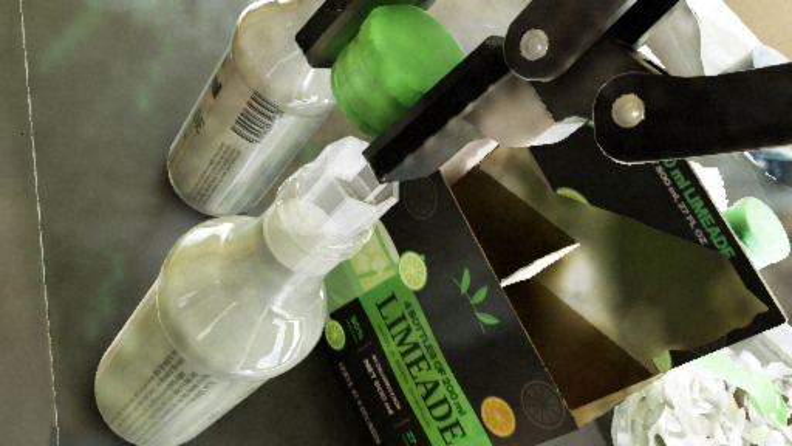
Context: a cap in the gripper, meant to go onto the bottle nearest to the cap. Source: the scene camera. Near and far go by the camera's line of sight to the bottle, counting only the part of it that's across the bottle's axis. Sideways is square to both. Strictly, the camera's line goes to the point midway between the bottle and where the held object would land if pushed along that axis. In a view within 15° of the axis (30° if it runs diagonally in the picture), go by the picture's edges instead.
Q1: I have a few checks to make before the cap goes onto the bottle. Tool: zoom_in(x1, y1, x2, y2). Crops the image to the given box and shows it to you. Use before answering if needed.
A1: zoom_in(240, 20, 470, 250)
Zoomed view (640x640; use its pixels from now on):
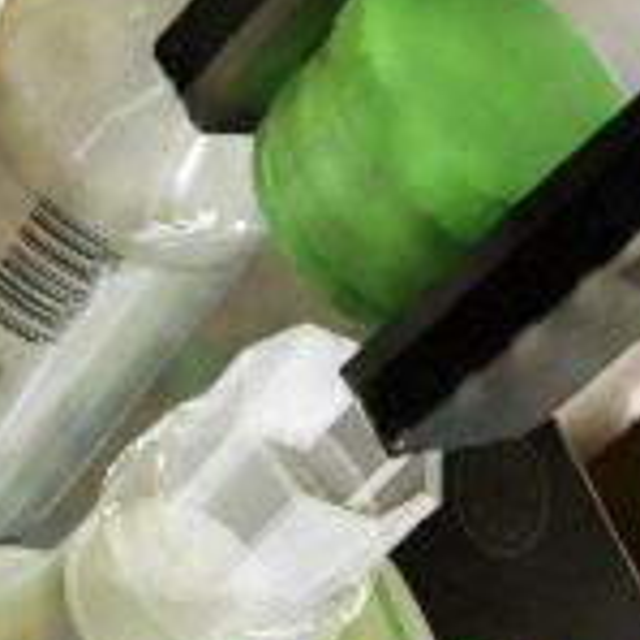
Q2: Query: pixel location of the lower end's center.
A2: (387, 220)
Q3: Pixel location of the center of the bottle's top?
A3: (343, 427)
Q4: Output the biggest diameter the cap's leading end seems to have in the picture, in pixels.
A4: 318 px
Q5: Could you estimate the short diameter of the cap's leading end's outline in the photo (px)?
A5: 196 px
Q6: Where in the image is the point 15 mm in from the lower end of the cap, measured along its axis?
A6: (492, 99)
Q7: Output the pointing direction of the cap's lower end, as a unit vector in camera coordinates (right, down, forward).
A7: [-0.53, 0.48, 0.70]
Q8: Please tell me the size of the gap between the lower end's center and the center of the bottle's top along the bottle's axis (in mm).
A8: 12.7 mm
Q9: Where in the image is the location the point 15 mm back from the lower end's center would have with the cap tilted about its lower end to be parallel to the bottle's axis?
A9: (492, 99)
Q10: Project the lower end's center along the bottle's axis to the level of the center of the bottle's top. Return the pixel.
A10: (309, 311)
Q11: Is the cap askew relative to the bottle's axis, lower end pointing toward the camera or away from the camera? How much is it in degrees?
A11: 0°
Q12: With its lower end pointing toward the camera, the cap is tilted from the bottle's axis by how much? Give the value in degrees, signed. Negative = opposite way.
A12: 0
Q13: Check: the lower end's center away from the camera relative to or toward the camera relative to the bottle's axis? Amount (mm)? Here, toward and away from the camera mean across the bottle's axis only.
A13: Away, 7.6 mm
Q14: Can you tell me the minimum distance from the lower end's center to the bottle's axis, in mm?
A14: 11.4 mm
